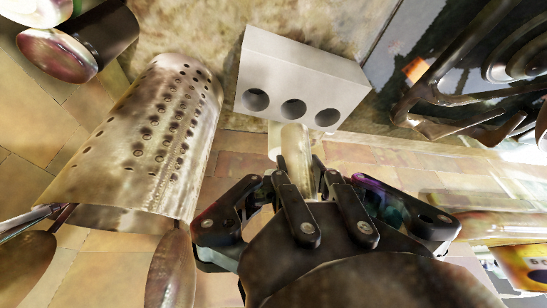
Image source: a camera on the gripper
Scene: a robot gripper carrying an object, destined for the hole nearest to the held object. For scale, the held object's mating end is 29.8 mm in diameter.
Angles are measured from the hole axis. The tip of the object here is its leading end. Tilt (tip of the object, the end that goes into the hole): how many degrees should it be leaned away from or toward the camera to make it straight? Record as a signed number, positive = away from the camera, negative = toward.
4.4°

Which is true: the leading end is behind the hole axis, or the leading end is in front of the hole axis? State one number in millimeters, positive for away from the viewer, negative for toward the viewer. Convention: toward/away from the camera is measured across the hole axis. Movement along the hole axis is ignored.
2.2
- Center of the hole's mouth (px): [293, 109]
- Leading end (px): [293, 131]
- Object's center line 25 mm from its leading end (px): [295, 150]
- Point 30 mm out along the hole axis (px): [295, 128]
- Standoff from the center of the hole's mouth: 31.7 mm
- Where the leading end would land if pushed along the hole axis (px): [292, 111]
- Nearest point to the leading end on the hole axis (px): [295, 129]
